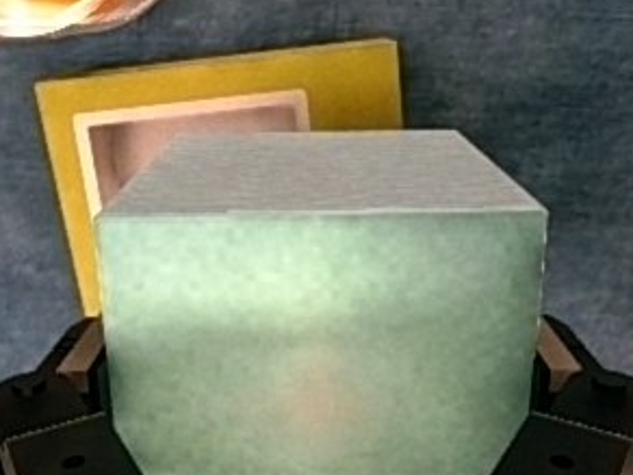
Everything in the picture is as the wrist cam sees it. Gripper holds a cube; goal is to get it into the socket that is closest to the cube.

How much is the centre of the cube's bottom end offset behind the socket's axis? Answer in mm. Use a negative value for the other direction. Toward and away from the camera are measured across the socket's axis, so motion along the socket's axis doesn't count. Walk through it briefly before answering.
Leading end at [315, 266], socket at [205, 217]
Gap along the axis ≈ 68.2 mm
Pushed straight in, it lands at [314, 200]
Its miss has a component of 44.2 px toward the viewer
Scale that way ≈ 2.69 px/mm
Offset = 44.2 / 2.69 = 16.4 mm
So: -16.4

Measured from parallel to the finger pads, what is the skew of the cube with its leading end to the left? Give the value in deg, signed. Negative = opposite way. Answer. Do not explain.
0

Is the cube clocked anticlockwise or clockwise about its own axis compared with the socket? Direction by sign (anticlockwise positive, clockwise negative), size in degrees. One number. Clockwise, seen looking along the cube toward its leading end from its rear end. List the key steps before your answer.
Across its leading end, its midline runs from [181, 268] to [451, 265]
Matched to the socket, that would run from [182, 280] to [451, 253]
So it's rolled about 5° clockwise
So: -5
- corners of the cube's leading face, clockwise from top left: [171, 132], [457, 128], [445, 387], [190, 389]
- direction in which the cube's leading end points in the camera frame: [0.01, -0.29, 0.96]
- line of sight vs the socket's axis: 18 degrees
